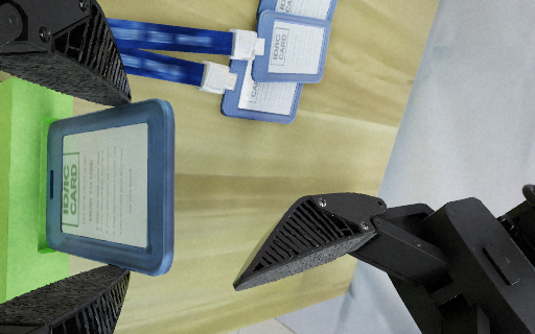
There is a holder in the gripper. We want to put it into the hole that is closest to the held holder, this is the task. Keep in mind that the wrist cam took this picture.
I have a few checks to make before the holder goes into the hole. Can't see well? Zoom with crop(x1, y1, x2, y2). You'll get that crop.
crop(0, 74, 260, 334)
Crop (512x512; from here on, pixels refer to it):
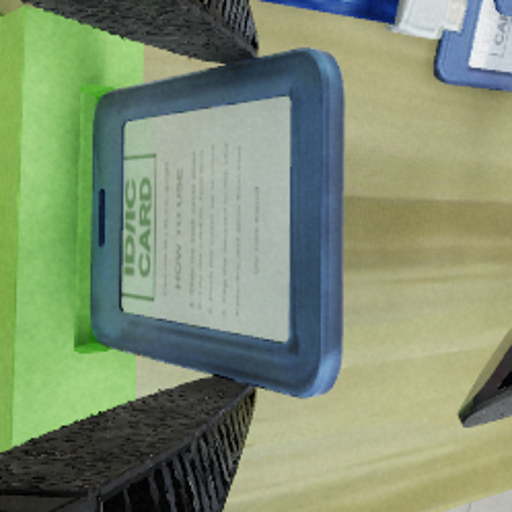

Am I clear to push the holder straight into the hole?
Yes. It's lined up and straight, so slide it straight in.

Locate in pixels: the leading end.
(99, 218)

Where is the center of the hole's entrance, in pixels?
(97, 217)

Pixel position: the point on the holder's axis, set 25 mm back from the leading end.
(139, 218)

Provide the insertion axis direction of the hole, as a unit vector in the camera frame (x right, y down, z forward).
[-0.75, 0.04, 0.66]

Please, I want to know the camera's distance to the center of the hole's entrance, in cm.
26.7 cm

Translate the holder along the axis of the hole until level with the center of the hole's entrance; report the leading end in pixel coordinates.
(96, 218)
